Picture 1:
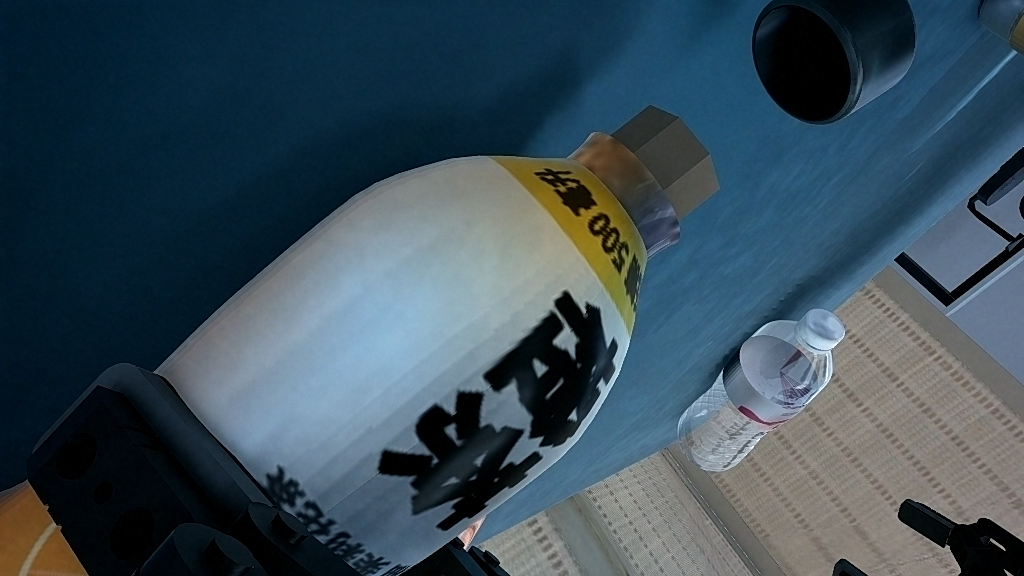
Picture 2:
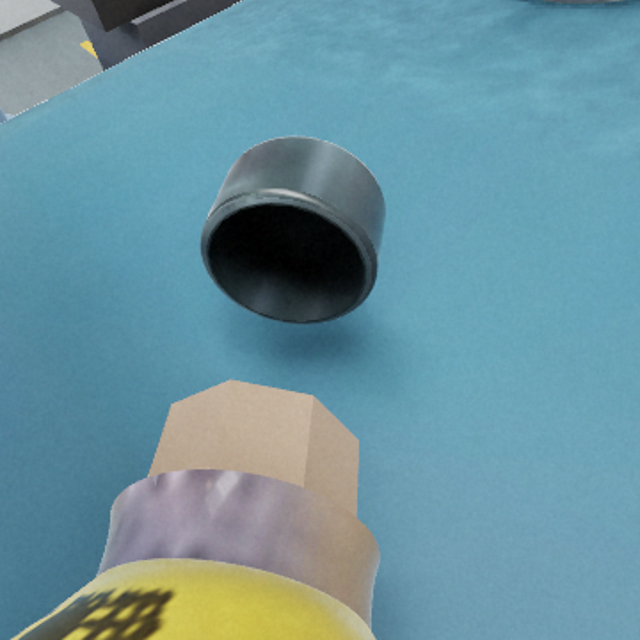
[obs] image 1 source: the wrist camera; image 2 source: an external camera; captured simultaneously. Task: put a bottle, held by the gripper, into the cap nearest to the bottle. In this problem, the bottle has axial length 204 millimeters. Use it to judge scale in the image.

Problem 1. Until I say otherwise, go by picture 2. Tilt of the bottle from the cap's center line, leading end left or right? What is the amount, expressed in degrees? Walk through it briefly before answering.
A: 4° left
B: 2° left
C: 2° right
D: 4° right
Leading end at (260, 444)
10 mm back along its center line: (247, 519)
If it were straight, that would be at (240, 521)
The difference has a component of 6.2 px right
At about 8.88 px/mm, that's 6.2 / 8.88 = 0.7 mm
Its tail end leans asin(0.7 / 10) = 4° that way, so its leading end points left
Answer: A
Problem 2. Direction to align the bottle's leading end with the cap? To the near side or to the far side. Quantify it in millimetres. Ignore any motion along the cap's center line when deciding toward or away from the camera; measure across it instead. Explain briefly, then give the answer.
Picture 2: leading end at (260, 444), cap at (285, 268)
Picture 1: leading end at (678, 153), cap at (798, 65)
Let g be the gap along the axis, d the offset away from picture 2's camera, and s the offset to the right in picture 2
s ≈ 3.4 mm
In picture 2 it looks 21.9 mm out along the axis: 0.71 g + 0.7 d - 0.02 s = 21.9
In picture 1 it looks 2.3 mm across the axis (down is positive): -1.0 d + 0.08 s = 2.3
Solving: g = 32.9 mm, d = -2.0 mm
Answer: Far side, 2.0 mm
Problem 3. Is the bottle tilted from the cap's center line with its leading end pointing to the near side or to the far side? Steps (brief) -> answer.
If it were straight, the bottle would be seen about 62° from end-on
It's seen about 57° from end-on
Its tail end leans 62 - 57 = 5° to the near side, so its leading end points to the far side
Answer: Far side
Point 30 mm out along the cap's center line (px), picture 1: (689, 134)
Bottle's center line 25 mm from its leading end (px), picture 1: (588, 224)
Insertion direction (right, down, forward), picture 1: [0.83, -0.53, 0.15]
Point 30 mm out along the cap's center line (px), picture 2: (237, 425)
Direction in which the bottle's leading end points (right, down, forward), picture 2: [0.14, -0.65, 0.74]
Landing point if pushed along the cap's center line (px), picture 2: (307, 265)
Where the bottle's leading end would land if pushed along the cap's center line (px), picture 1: (795, 80)
